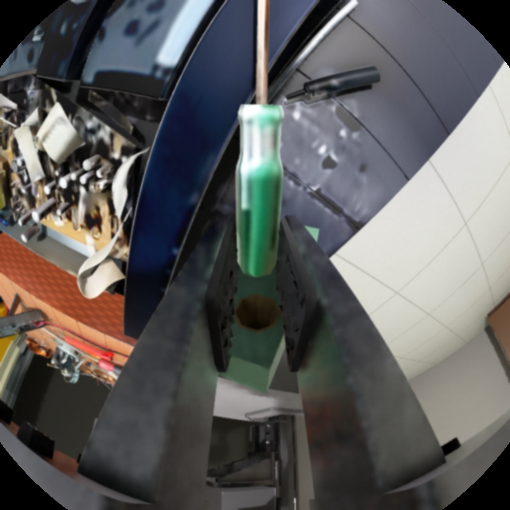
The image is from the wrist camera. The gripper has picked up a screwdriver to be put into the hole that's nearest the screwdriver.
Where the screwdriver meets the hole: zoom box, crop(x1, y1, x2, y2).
crop(120, 130, 370, 380)
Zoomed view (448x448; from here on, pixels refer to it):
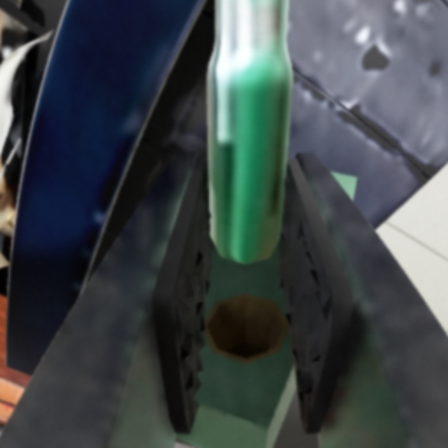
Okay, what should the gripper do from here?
Shift the screwdriver 2 mm toward the viewer. Then guide it straight in.
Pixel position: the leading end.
x=245, y=244
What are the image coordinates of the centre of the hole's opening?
x=245, y=326
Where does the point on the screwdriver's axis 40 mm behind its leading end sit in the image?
x=250, y=48
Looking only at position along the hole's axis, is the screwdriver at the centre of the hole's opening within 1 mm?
No
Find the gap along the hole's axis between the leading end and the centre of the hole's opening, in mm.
25 mm
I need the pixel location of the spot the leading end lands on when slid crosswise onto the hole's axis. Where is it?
x=245, y=250
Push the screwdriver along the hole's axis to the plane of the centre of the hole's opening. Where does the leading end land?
x=245, y=320
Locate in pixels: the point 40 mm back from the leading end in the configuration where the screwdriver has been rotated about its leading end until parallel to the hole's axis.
x=243, y=47
